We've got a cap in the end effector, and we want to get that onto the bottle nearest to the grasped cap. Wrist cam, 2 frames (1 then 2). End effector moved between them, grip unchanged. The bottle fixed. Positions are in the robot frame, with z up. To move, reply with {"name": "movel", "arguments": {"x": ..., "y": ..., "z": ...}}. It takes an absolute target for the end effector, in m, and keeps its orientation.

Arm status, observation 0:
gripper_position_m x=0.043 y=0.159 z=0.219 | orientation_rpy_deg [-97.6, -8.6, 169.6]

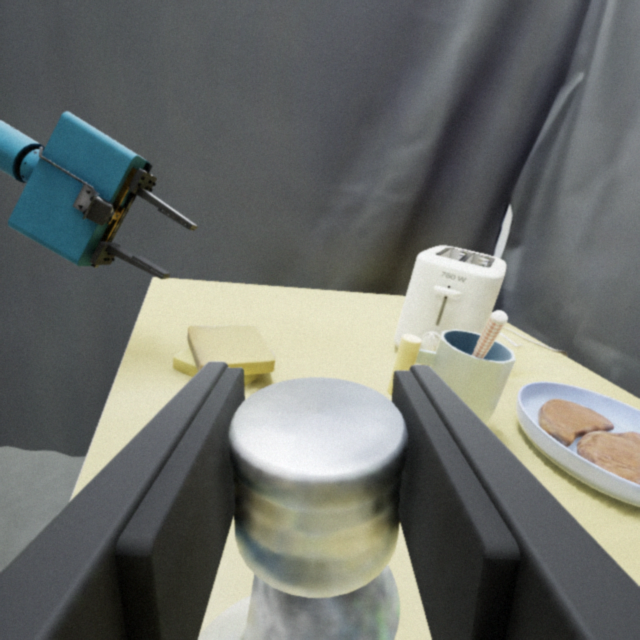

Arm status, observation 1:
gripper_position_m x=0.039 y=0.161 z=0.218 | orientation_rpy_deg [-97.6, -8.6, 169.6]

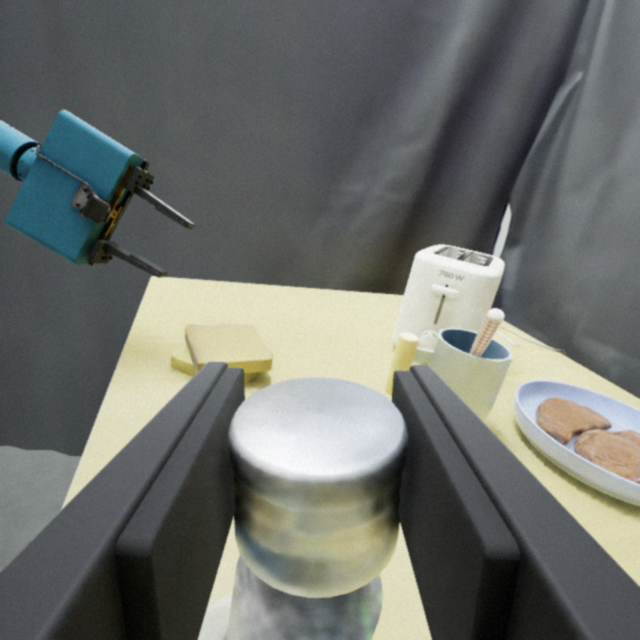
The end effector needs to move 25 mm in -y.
{"name": "movel", "arguments": {"x": 0.039, "y": 0.136, "z": 0.218}}
